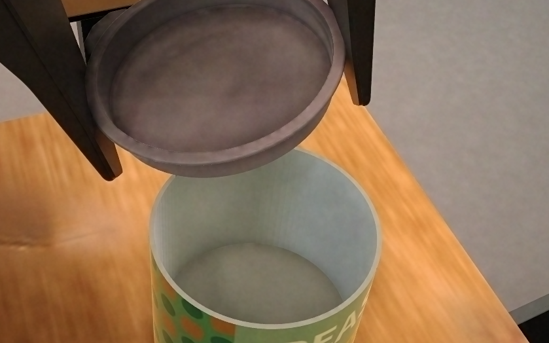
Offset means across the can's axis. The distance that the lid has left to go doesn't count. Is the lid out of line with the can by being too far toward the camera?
No

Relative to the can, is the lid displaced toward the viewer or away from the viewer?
Away from the viewer

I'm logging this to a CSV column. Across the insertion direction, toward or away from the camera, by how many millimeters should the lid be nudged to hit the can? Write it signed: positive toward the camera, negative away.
20

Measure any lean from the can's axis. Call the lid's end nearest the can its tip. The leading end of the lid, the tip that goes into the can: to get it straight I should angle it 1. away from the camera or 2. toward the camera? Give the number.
2

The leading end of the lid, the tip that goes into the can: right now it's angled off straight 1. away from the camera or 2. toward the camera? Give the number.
1

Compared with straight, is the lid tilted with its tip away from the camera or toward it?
It's tilted with its tip away from the camera.

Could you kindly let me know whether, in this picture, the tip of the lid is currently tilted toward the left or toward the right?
The tip is tilted toward the right.

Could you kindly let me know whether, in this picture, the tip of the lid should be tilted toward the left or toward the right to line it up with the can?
The tip should be tilted toward the left.

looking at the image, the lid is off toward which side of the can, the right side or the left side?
the left side

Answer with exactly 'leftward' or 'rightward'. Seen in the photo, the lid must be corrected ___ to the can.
rightward
